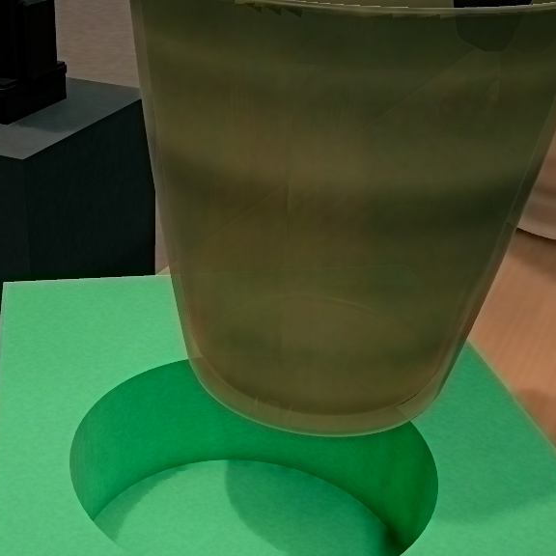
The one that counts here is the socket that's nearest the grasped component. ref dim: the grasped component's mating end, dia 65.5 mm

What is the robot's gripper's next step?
Shift the grasped component 10.8 mm left and 26.4 mm closer to the camera. Then guide it straight in.
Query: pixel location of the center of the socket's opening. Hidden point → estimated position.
(251, 452)
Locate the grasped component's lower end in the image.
(313, 364)
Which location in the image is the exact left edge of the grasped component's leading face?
(191, 351)
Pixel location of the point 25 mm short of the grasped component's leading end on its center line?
(324, 260)
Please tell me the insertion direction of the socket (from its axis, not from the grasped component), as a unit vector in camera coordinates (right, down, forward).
[-0.02, 0.89, 0.46]
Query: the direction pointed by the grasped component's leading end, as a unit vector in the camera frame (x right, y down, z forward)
[-0.02, 0.89, 0.46]
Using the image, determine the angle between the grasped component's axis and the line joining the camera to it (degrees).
57
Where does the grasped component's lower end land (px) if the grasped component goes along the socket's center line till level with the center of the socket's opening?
(311, 382)
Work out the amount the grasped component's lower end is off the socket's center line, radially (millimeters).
28.5
